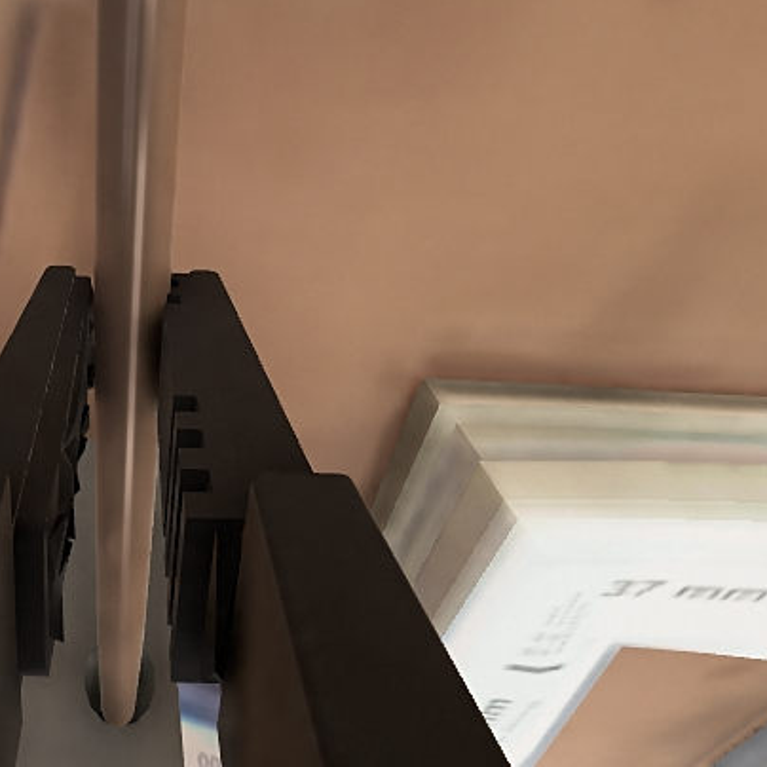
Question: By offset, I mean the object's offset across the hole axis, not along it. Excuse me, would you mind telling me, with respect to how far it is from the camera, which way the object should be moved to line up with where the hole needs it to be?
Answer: Farther from the camera
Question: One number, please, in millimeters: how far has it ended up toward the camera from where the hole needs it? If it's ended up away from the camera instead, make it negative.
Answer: +5 mm
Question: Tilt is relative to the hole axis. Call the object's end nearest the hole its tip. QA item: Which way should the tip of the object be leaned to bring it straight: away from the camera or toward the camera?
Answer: The tip should be leaned 8° away from the camera.
